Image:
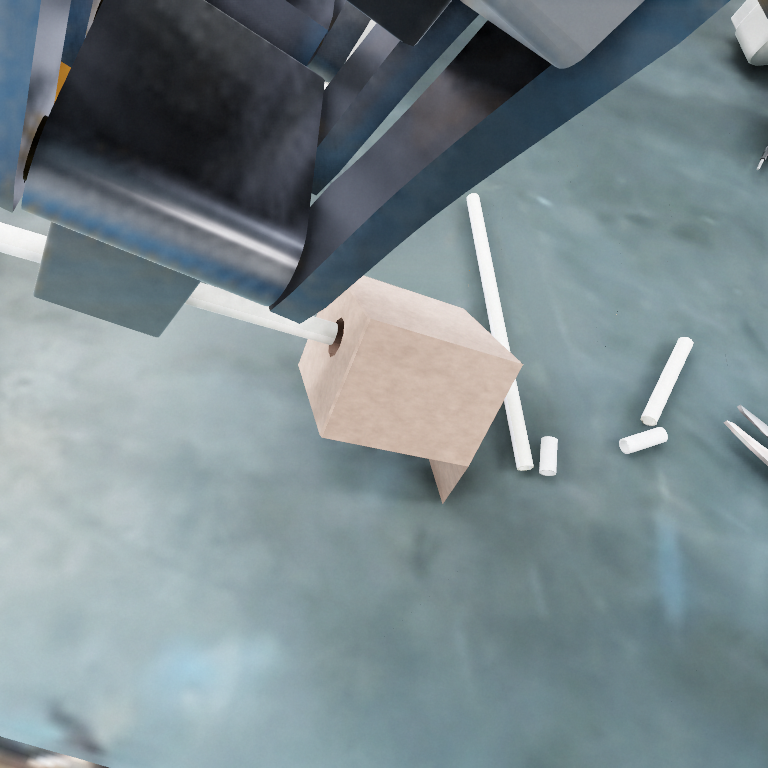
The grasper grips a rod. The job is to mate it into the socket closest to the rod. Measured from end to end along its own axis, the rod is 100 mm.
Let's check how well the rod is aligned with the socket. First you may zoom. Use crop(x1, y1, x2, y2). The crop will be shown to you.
crop(190, 220, 360, 390)
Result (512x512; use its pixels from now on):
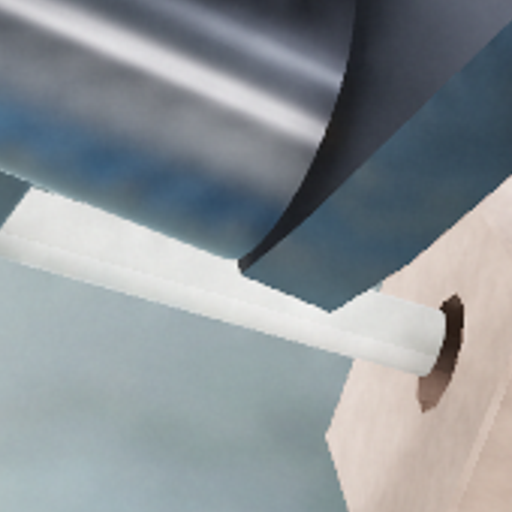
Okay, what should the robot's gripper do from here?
It's lined up and straight, so push it straight in.
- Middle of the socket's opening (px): [439, 353]
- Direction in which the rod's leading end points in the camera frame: [0.89, 0.24, 0.39]
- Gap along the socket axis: 0.8 mm
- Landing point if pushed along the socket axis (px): [441, 346]
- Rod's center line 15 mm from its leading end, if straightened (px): [245, 291]
